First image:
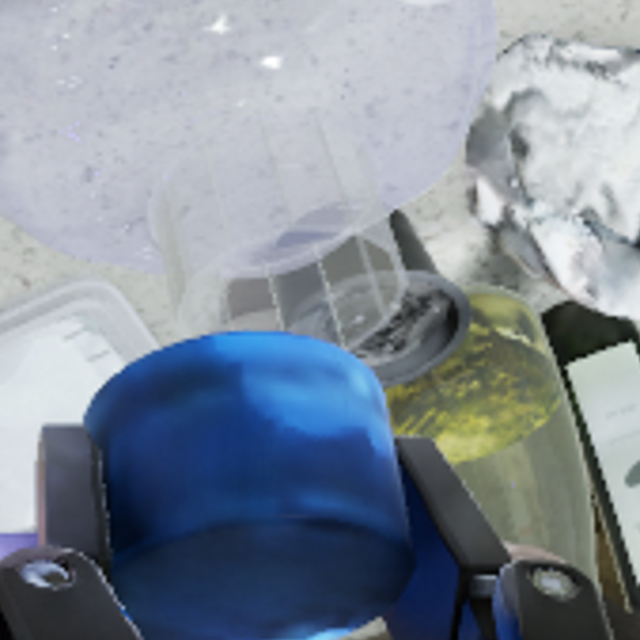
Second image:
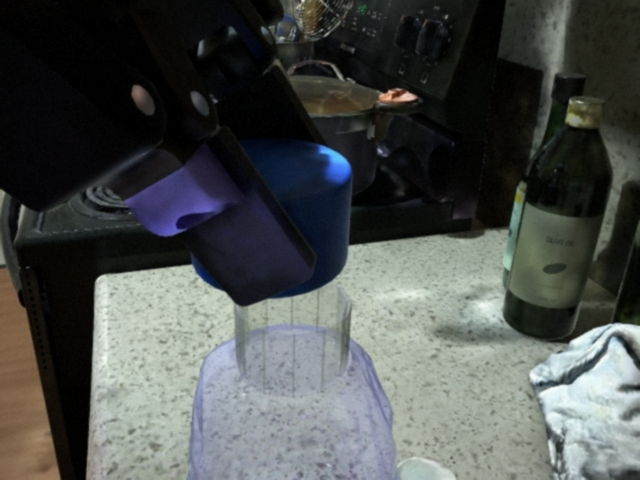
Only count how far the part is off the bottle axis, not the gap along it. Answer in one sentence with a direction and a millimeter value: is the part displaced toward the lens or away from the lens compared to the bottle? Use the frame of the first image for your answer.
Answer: It is displaced 8.3 mm toward the lens.
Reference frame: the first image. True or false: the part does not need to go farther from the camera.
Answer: False
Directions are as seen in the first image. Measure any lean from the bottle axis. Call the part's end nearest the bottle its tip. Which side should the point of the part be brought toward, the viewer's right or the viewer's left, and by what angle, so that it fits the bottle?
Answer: The viewer's left, 4°
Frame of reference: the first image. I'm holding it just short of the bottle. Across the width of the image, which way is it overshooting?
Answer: To the left.
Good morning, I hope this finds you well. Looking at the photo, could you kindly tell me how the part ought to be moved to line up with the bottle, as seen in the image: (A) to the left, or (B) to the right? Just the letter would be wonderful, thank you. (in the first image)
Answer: B
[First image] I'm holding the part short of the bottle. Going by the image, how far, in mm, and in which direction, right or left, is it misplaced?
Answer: 12.2 mm, left
